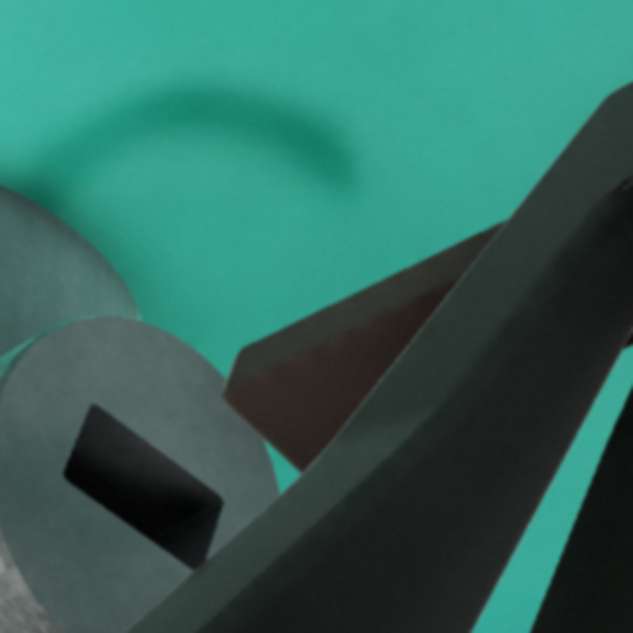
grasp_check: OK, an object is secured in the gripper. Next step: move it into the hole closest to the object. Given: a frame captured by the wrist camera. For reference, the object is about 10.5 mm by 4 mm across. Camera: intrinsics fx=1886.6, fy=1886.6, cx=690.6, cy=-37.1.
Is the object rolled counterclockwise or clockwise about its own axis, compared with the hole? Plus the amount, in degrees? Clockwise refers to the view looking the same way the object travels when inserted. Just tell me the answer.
clockwise, 2.6°

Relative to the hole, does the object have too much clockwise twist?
Yes.

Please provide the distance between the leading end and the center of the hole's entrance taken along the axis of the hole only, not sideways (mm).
12.7 mm

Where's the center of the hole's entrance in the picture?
(146, 488)

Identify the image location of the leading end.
(267, 422)

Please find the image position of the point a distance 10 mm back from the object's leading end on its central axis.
(378, 371)

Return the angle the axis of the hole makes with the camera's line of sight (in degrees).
45.4°

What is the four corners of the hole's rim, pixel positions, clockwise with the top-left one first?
(92, 401), (224, 499), (201, 575), (61, 477)

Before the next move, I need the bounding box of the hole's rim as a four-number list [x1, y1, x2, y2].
[61, 401, 224, 575]

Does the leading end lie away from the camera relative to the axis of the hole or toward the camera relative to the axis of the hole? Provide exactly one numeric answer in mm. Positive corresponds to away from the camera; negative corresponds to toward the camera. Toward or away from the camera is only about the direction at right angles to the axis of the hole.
-0.3

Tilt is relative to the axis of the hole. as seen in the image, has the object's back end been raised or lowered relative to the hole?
it's been lowered.

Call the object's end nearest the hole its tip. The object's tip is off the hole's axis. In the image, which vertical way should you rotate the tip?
Down

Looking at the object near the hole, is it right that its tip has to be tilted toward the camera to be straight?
No

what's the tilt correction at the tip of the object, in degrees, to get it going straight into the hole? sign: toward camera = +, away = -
-2.8°

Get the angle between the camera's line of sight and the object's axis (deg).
52.0°

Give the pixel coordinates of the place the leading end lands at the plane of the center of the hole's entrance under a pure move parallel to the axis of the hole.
(143, 488)
